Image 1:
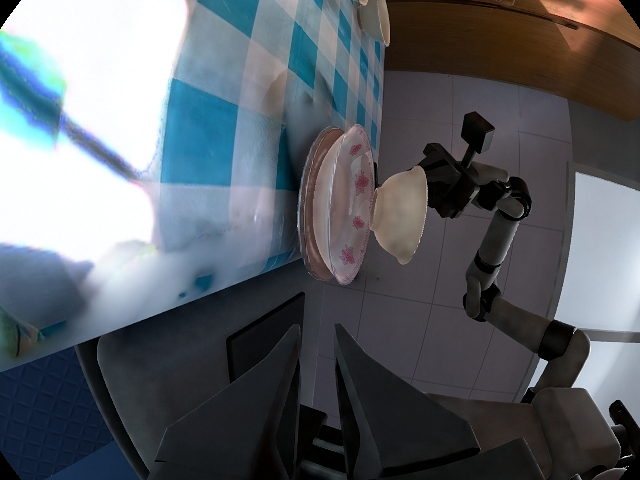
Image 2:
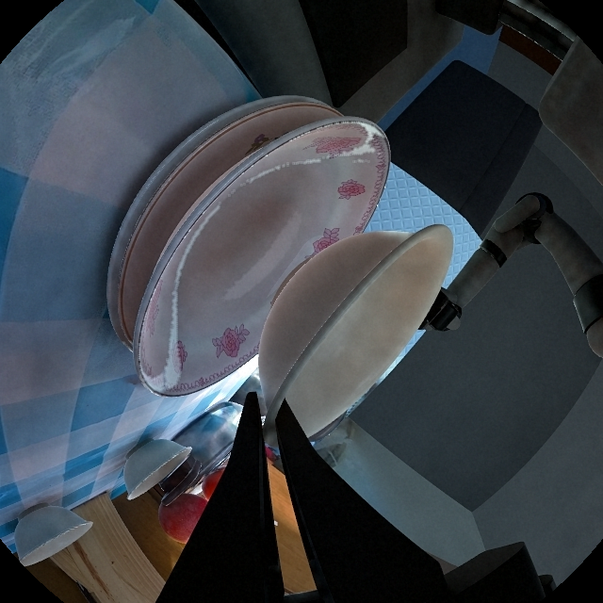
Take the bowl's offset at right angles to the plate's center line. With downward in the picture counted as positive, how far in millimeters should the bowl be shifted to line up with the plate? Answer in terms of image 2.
+1.9 mm

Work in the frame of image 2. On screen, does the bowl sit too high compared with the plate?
Yes

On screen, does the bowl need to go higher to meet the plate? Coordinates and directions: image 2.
No

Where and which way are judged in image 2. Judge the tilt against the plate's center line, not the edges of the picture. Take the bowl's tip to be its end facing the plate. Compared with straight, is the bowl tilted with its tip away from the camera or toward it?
It's tilted with its tip away from the camera.

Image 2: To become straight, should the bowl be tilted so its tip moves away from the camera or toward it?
It should be tilted so its tip moves toward the camera.

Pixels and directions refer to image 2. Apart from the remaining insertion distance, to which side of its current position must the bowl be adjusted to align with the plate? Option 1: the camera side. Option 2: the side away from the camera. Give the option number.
2

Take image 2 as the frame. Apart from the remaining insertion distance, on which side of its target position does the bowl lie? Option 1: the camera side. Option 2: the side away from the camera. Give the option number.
1

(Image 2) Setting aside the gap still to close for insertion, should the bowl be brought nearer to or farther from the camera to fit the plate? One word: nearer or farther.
farther
